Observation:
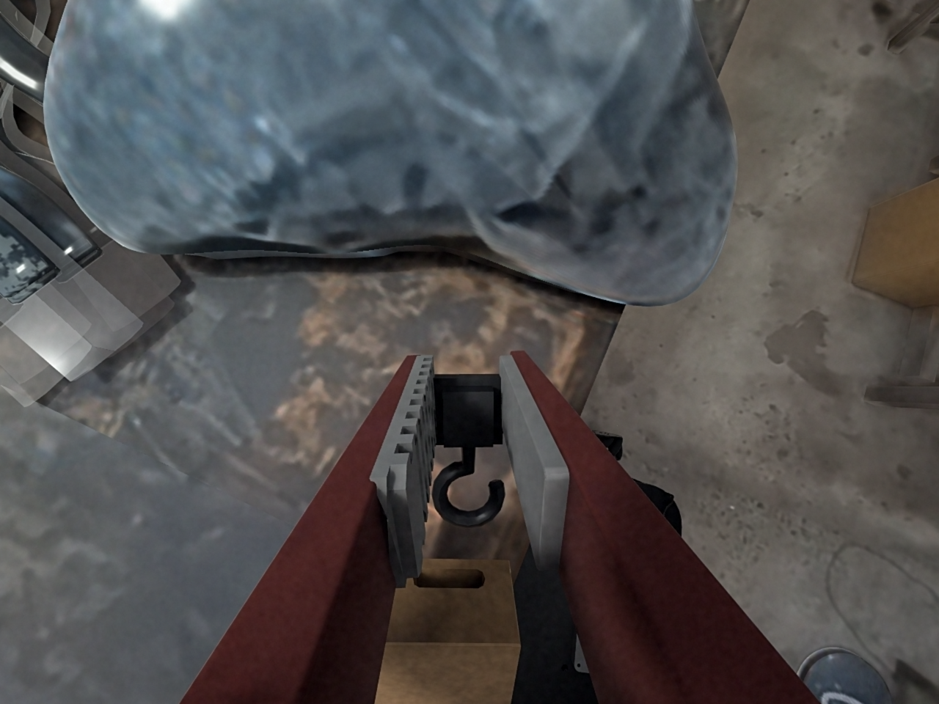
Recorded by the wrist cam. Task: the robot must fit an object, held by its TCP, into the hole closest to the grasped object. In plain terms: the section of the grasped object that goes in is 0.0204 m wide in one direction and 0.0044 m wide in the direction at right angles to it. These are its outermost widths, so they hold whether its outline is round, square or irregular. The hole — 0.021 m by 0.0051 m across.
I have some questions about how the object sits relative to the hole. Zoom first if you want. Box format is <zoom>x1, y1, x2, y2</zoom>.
<zoom>310, 340, 620, 650</zoom>
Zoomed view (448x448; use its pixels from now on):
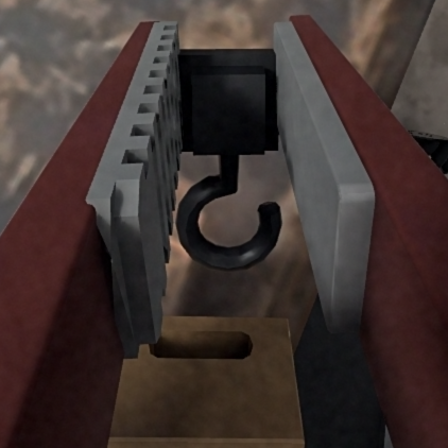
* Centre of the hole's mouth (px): [200, 344]
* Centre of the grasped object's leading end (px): [228, 269]
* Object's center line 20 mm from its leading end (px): [228, 174]
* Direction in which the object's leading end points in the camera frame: [0.00, 0.99, 0.17]
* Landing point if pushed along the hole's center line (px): [225, 329]
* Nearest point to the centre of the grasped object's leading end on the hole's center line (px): [202, 283]
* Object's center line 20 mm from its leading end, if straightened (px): [233, 187]

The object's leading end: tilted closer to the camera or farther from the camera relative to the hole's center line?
Closer

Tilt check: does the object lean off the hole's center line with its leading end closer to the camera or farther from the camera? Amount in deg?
10.3° closer

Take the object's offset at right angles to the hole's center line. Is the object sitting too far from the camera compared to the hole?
Yes

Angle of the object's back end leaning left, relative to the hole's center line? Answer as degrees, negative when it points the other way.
2.4

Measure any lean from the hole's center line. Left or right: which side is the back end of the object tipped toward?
Left

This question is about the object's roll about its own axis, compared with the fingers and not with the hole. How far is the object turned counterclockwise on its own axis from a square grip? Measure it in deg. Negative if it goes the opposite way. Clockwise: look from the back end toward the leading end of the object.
-0.8

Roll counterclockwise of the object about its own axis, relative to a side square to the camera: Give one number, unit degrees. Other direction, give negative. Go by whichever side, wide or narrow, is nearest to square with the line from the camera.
0.6
